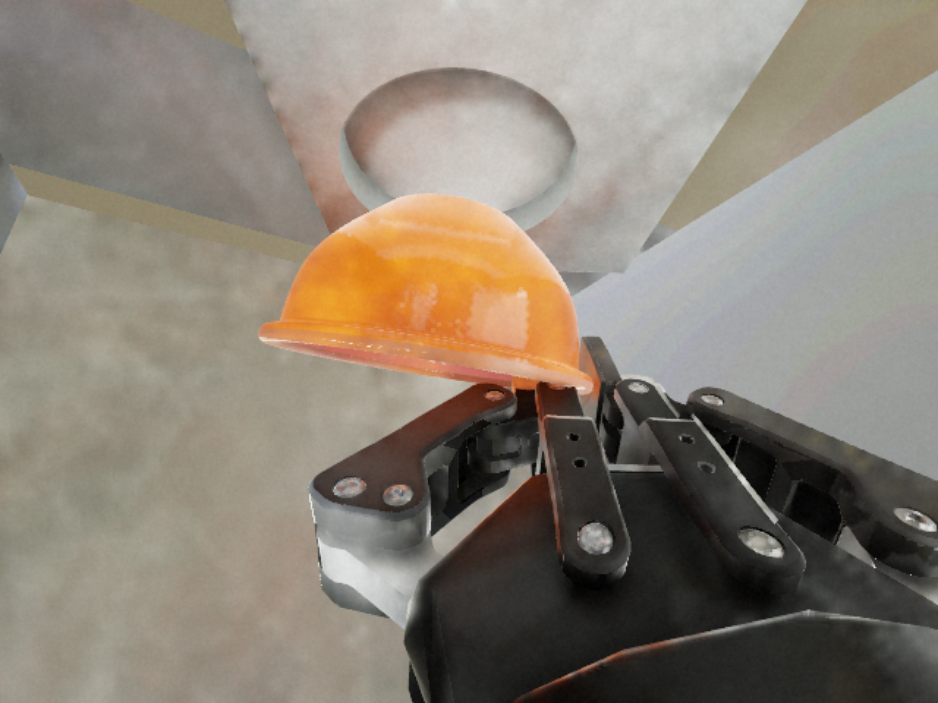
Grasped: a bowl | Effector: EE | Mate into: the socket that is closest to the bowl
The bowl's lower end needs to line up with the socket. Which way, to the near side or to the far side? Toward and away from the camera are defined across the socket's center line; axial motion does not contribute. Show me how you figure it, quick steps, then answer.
Leading end at [453, 224], socket at [458, 176]
Gap along the axis ≈ 11.7 mm
Pushed straight in, it lands at [454, 197]
Its miss has a component of 20.9 px to the far side
Scale that way ≈ 1.93 px/mm
Offset = 20.9 / 1.93 = 10.8 mm
=> near side

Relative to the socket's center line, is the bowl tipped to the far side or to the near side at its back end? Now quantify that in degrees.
15° to the far side

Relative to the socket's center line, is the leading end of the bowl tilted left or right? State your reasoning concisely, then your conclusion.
Leading end at [453, 224]
50 mm back along its center line: [430, 362]
If it were straight, that would be at [446, 355]
The difference has a component of 16.9 px left
At about 3.02 px/mm, that's 16.9 / 3.02 = 5.6 mm
Its back end leans asin(5.6 / 50) = 6° that way, so its leading end points right
=> right

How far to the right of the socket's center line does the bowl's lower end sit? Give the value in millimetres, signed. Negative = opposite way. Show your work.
Leading end at [453, 224], socket at [458, 176]
Gap along the axis ≈ 11.7 mm
Pushed straight in, it lands at [454, 197]
Its miss has a component of 3.2 px left
Scale that way ≈ 2.83 px/mm
Offset = 3.2 / 2.83 = 1.1 mm
=> -1.1

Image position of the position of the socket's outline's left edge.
[341, 168]

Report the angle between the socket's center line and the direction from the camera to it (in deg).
49

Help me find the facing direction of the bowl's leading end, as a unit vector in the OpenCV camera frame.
[0.15, -0.98, 0.10]

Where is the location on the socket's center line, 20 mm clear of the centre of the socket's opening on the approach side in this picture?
[456, 225]

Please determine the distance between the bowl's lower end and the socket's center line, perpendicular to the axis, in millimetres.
10.9
